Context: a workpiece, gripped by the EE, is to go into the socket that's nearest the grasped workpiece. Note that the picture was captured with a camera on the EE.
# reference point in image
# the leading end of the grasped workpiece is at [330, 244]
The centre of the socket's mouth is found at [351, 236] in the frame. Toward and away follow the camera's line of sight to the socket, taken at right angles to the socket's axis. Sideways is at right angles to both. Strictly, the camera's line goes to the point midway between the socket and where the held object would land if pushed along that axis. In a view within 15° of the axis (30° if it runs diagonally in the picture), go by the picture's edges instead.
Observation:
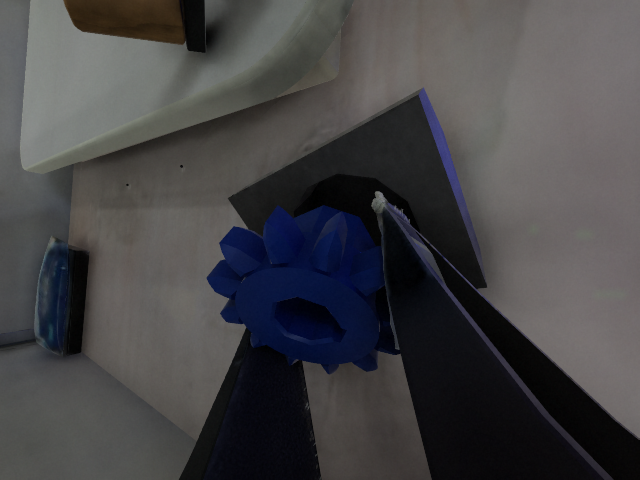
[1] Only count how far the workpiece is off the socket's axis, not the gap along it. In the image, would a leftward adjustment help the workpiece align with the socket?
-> No

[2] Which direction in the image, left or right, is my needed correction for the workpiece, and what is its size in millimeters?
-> Right, 5 mm

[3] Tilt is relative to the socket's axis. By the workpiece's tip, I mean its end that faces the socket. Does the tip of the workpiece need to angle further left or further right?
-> Further right

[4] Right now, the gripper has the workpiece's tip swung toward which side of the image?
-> Left

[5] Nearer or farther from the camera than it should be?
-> nearer

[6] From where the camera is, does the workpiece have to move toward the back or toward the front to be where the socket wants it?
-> back

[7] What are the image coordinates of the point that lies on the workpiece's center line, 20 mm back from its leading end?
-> [314, 290]

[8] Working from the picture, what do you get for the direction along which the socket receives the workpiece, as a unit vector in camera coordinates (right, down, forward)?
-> [0.36, -0.52, 0.77]

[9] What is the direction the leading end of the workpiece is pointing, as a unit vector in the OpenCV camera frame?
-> [0.23, -0.59, 0.78]

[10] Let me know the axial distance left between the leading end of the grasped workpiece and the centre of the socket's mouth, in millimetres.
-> 13 mm

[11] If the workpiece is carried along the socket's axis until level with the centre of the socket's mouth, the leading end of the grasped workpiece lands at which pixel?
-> [342, 225]

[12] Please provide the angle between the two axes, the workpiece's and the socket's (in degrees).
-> 8°
